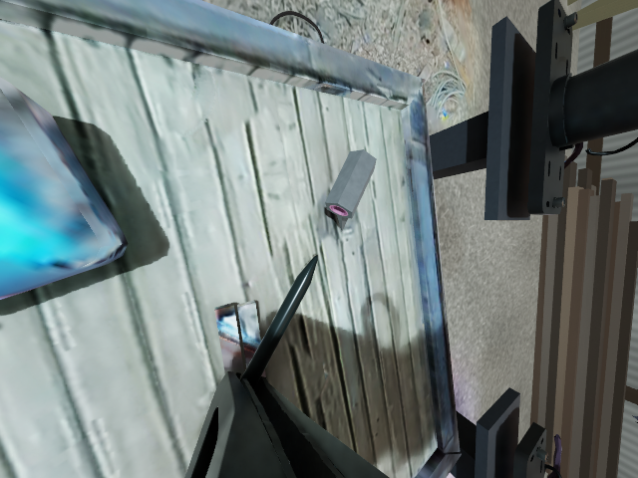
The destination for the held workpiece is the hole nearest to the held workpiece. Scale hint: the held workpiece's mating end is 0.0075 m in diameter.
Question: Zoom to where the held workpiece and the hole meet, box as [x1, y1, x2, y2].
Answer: [270, 180, 420, 330]
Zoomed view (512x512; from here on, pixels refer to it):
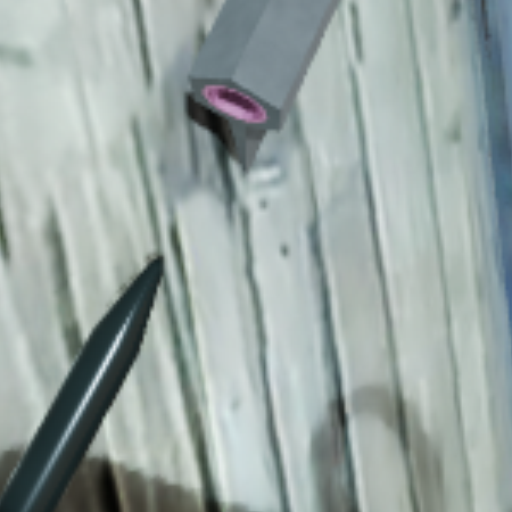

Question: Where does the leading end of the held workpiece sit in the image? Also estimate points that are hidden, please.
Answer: (162, 254)

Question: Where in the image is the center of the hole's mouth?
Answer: (234, 104)

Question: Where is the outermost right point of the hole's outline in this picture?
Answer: (261, 117)

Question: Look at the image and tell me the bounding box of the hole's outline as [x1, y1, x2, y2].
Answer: [207, 88, 262, 120]

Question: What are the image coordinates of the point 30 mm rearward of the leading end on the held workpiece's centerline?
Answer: (59, 445)

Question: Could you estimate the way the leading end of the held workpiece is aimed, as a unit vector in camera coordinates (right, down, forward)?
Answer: [0.48, -0.87, 0.11]

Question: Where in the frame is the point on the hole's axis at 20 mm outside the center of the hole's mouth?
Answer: (180, 219)

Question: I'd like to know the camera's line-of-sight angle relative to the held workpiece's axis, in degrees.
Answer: 88 deg

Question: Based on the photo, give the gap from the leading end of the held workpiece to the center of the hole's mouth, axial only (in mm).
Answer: 26 mm

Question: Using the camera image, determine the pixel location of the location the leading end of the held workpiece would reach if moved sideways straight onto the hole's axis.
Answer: (162, 256)

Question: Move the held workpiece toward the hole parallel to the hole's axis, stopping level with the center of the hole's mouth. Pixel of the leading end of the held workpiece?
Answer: (236, 97)

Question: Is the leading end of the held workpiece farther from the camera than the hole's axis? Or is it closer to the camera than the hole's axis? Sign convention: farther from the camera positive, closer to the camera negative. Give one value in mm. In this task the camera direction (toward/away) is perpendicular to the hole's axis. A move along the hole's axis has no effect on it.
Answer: -3

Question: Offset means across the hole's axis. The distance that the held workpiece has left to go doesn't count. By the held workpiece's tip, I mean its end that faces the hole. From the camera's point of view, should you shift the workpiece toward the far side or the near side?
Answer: The far side

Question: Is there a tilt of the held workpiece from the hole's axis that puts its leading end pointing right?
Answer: yes

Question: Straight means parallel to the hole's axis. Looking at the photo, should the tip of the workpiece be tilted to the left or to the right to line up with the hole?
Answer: To the left.

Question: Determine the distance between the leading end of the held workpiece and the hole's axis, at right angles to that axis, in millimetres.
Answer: 3 mm
